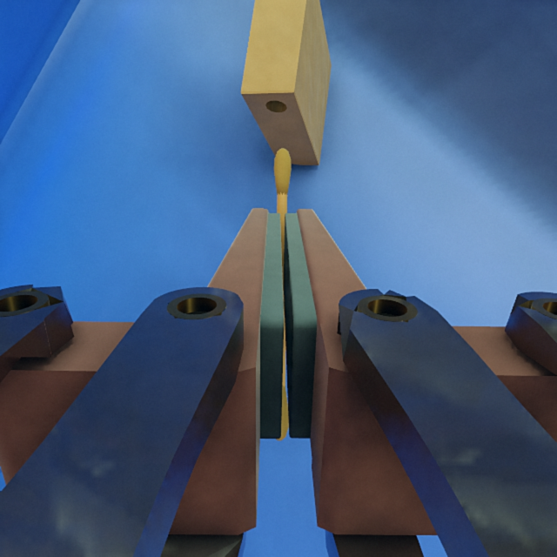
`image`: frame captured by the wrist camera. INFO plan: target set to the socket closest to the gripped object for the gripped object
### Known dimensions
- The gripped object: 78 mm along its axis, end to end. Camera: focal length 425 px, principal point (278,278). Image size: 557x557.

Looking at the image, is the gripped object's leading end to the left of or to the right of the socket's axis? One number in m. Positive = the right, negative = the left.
0.0035
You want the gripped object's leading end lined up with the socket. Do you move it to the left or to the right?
left
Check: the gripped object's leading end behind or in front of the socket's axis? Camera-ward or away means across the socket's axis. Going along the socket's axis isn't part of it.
in front
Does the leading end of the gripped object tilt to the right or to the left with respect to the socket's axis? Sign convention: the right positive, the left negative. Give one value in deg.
-7
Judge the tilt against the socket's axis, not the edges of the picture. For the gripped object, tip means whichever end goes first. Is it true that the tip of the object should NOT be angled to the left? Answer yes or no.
yes
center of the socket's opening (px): (276,106)
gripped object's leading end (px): (282,149)
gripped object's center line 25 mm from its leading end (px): (281,236)
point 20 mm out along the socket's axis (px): (267,172)
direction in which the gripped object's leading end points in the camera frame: [0.01, -0.99, 0.15]
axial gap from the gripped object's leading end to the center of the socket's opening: 0.0135 m
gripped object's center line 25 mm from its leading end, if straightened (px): (271,235)
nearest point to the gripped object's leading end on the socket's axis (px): (270,150)
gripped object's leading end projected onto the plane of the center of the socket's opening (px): (288,105)
